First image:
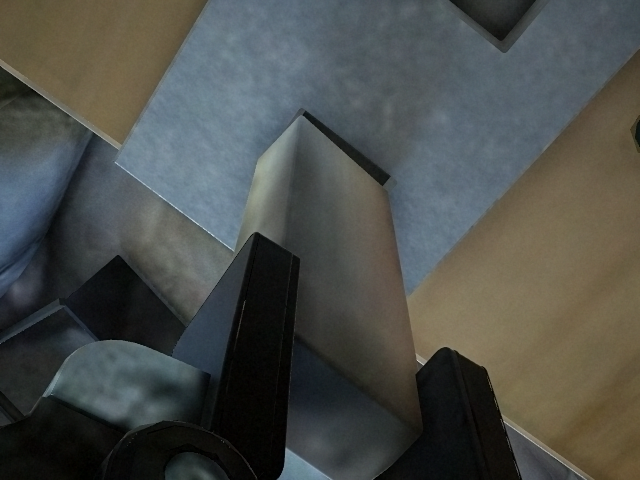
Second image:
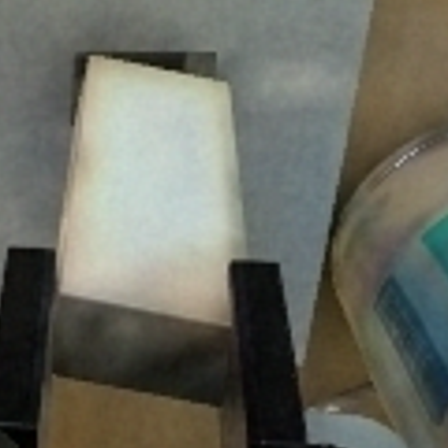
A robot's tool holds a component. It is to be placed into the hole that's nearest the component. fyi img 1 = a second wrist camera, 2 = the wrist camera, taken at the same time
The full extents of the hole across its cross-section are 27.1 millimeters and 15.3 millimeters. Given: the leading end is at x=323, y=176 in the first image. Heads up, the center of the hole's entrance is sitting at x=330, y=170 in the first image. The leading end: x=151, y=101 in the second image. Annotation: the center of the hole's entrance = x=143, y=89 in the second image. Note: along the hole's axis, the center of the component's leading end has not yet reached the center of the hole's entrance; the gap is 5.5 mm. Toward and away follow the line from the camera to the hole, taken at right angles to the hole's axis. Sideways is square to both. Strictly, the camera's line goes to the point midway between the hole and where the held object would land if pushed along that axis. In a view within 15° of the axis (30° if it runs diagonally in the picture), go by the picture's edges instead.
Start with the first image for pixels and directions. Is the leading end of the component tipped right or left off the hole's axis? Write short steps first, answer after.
Leading end at x=323, y=176
50 mm back along its center line: x=319, y=301
If it were straight, that would be at x=259, y=270
The difference has a component of 58.3 px right
At about 6.35 px/mm, that's 58.3 / 6.35 = 9.2 mm
Its back end leans asin(9.2 / 50) = 11° that way, so its leading end points left
Answer: left

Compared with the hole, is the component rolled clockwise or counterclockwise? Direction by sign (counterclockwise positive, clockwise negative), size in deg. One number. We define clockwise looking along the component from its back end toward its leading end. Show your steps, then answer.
Across its leading end, its midline runs from x=278, y=136 to x=366, y=213
Matched to the hole, that would run from x=273, y=143 to x=371, y=207
So it's rolled about 8° clockwise
Answer: -8

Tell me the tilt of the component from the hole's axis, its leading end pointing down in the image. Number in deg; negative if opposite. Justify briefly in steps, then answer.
Leading end at x=323, y=176
50 mm back along its center line: x=319, y=301
If it were straight, that would be at x=259, y=270
The difference has a component of 29.1 px down in the image
At about 5.86 px/mm, that's 29.1 / 5.86 = 5.0 mm
Its back end leans asin(5.0 / 50) = 6° that way, so its leading end points up in the image
Answer: -6

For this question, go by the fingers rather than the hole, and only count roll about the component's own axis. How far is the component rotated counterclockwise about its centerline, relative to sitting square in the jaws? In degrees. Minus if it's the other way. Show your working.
Across its leading end, its midline runs from x=278, y=136 to x=366, y=213
Square in the fingers, that would run from x=272, y=144 to x=372, y=206
So it's rolled about 9° clockwise
Answer: -9
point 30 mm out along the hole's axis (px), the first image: x=299, y=215
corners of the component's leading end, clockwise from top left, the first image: x=301, y=113, x=389, y=191, x=344, y=234, x=256, y=159
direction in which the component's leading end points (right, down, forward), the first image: [0.02, -0.47, 0.88]
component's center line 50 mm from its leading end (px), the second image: x=148, y=248
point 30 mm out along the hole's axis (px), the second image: x=177, y=163
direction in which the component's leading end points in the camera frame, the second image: [0.07, -0.53, 0.85]
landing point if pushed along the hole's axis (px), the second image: x=145, y=89
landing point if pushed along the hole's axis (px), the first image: x=328, y=169
